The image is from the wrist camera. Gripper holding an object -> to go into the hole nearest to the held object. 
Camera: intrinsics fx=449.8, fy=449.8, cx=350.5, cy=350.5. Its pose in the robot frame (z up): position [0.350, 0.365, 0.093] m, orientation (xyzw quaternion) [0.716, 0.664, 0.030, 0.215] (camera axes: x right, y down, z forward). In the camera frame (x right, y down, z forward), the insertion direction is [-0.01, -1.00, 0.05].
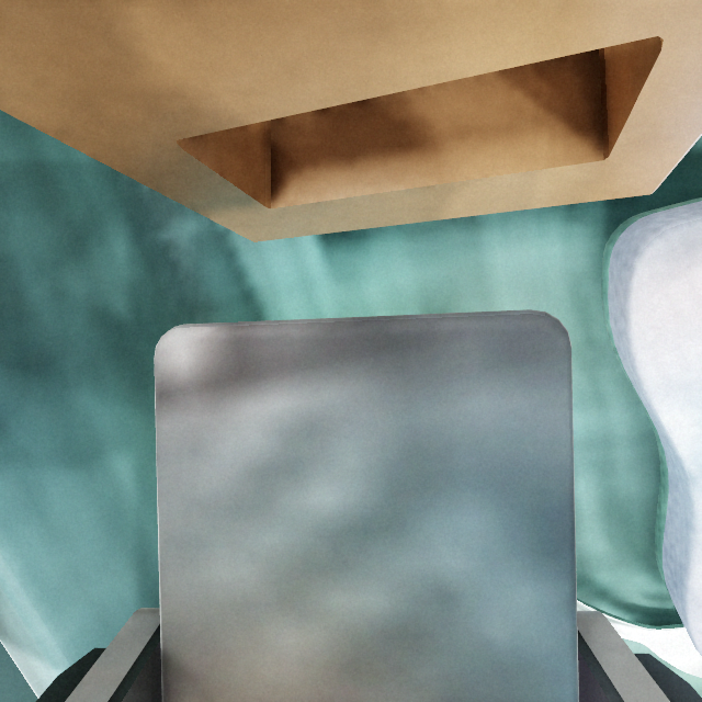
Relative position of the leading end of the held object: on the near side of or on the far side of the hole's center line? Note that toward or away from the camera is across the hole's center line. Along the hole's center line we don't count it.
Far side
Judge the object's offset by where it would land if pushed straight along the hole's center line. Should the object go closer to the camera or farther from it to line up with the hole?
Closer
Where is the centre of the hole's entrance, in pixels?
(401, 151)
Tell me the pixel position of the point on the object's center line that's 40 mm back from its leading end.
(363, 602)
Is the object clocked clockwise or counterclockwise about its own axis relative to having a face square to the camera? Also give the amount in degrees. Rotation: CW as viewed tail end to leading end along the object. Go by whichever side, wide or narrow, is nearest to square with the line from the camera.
Counterclockwise, 15 deg
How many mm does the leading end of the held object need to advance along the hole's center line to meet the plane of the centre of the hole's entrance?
22 mm
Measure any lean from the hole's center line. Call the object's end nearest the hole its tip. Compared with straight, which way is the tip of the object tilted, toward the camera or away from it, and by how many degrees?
Toward the camera, 3°
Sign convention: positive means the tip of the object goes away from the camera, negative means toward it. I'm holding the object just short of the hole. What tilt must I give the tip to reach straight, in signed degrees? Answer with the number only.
3
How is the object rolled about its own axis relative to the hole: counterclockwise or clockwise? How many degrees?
Clockwise, 2 deg
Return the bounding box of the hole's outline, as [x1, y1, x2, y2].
[171, 33, 669, 209]
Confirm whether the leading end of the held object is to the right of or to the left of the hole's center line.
Left
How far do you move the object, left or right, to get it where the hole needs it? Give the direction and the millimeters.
6 mm right
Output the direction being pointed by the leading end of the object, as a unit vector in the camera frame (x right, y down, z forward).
[-0.02, -1.00, 0.00]
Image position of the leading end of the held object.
(358, 322)
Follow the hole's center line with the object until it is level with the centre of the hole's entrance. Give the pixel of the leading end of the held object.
(356, 168)
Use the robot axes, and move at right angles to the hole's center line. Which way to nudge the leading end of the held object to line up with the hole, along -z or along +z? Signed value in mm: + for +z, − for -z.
3
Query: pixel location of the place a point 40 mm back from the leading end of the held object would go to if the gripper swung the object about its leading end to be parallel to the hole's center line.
(362, 610)
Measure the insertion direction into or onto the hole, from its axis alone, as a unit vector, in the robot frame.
[-0.92, 0.00, -0.39]
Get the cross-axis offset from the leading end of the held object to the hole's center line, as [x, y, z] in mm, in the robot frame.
[-1.2, 7.1, 2.9]
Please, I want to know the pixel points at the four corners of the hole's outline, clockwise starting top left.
(171, 141), (669, 33), (607, 159), (268, 209)
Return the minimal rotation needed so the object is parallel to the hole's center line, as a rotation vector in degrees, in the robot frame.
[0, -3, 0]
